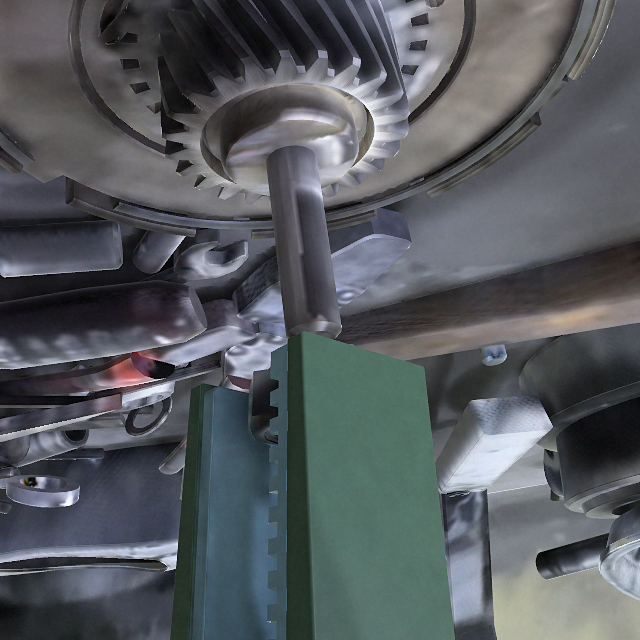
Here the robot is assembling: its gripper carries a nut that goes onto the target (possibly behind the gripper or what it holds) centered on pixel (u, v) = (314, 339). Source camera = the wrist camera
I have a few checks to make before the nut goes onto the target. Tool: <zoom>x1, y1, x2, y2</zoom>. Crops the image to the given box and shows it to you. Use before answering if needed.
<zoom>190, 310, 350, 470</zoom>
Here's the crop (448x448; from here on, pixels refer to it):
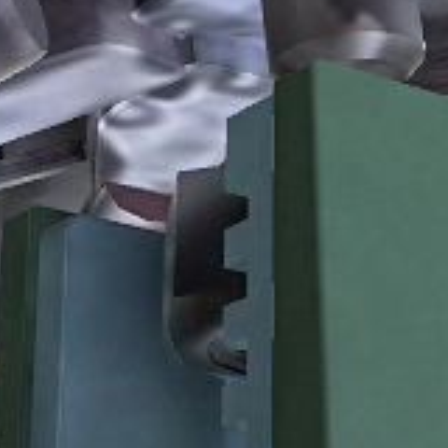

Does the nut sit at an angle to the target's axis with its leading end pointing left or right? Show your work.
Leading end at [319, 209]
10 mm back along its center line: [318, 381]
If it were straight, that would be at [340, 380]
The difference has a component of 21.8 px left
At about 18.2 px/mm, that's 21.8 / 18.2 = 1.2 mm
Its tail end leans asin(1.2 / 10) = 7° that way, so its leading end points right
Answer: Right

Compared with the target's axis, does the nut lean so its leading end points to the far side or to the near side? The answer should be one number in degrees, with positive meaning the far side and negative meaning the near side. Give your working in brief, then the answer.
If it were straight, the nut would be seen about 72° from end-on
It's seen about 70° from end-on
Its tail end leans 72 - 70 = 2° to the near side, so its leading end points to the far side
Answer: +2
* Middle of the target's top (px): [348, 81]
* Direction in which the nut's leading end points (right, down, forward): [0.00, -0.91, 0.42]
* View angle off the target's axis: 69°
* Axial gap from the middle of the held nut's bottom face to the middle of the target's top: 6.9 mm
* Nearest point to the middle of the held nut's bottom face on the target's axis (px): [363, 195]
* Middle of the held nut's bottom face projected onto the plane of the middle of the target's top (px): [305, 96]
